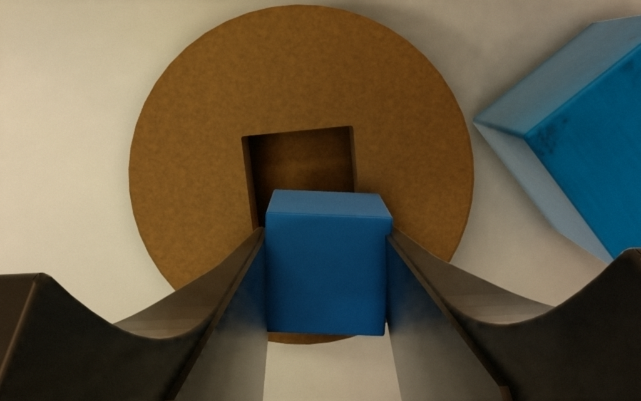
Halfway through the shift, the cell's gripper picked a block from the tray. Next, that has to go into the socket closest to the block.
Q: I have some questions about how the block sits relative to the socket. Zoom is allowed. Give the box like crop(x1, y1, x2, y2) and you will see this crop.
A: crop(160, 41, 520, 401)
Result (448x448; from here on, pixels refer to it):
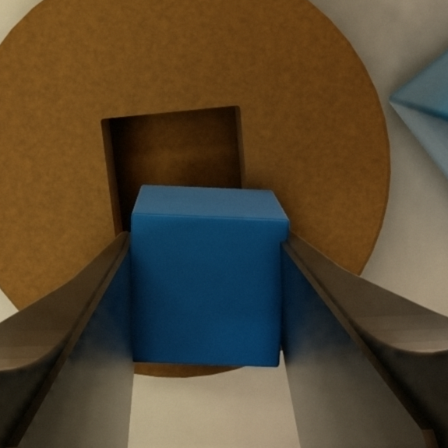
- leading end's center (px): (204, 250)
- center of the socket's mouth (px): (177, 180)
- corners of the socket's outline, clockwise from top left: (100, 118), (239, 105), (251, 239), (117, 253)
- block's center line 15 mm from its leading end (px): (205, 271)
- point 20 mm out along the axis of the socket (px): (177, 201)
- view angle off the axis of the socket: 11 degrees
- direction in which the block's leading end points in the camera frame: [-0.01, -0.21, 0.98]
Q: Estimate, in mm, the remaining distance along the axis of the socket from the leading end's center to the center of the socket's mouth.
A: Hard to tell from nearly end-on: roughly 0 to 8 mm. A side view would settle it.
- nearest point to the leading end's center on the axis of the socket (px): (177, 181)
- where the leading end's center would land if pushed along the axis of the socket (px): (204, 250)
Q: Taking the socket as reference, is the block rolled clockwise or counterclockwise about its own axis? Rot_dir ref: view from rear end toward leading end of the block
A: clockwise
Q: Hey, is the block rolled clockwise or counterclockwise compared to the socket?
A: clockwise
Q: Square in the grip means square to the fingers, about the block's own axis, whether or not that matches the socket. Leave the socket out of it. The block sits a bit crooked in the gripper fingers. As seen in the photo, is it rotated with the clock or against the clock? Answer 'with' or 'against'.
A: with
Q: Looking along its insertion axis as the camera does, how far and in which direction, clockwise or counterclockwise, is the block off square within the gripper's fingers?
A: It's 5° clockwise off square in the fingers.
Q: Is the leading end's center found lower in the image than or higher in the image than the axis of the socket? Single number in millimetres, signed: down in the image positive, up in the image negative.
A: 16.1
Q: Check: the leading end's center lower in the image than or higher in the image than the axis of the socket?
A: lower
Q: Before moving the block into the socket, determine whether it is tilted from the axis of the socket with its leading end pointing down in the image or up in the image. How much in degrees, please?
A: down, 1 degree
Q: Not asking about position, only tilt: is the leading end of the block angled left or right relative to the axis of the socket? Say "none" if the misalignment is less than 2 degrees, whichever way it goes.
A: none
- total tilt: 1 degree
